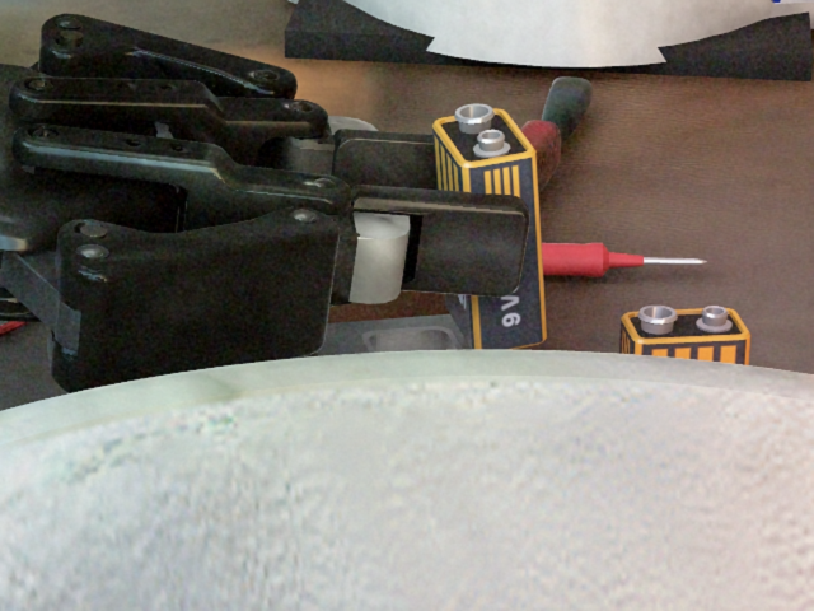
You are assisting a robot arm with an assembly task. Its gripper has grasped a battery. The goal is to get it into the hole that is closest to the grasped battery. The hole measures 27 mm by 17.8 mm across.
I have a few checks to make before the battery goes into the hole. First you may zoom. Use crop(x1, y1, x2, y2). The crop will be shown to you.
crop(270, 10, 710, 450)
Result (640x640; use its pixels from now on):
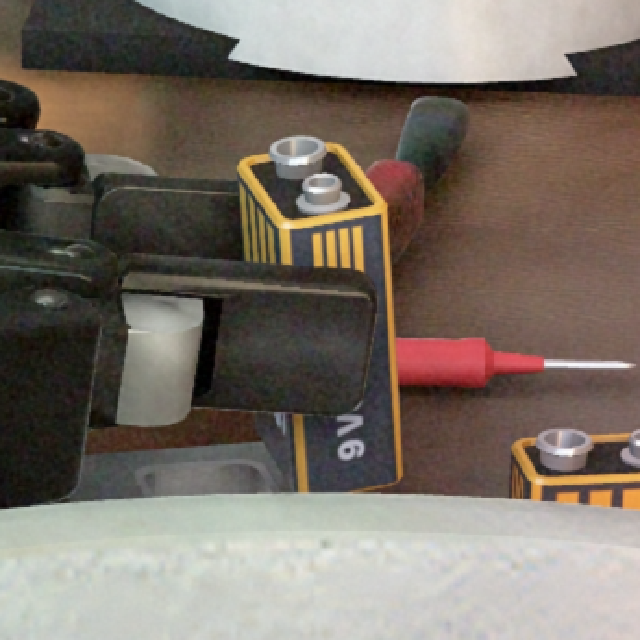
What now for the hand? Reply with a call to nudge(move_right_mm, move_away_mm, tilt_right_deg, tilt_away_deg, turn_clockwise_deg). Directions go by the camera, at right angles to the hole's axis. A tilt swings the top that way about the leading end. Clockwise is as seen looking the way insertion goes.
nudge(-16.6, -1.1, 5, 5, 2)
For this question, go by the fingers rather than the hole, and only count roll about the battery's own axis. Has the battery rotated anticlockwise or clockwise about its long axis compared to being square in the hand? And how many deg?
Anticlockwise, 7°
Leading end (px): (329, 455)
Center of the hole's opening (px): (217, 501)
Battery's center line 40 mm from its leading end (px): (312, 213)
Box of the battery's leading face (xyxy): [252, 408, 408, 505]
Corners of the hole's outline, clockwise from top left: (140, 471), (253, 462), (297, 533), (179, 542)
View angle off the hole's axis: 66°
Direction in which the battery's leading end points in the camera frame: [0.07, 0.88, 0.46]
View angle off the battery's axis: 62°
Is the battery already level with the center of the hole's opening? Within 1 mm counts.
No
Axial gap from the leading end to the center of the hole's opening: 7.5 mm
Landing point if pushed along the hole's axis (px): (328, 501)
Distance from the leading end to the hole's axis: 16.6 mm
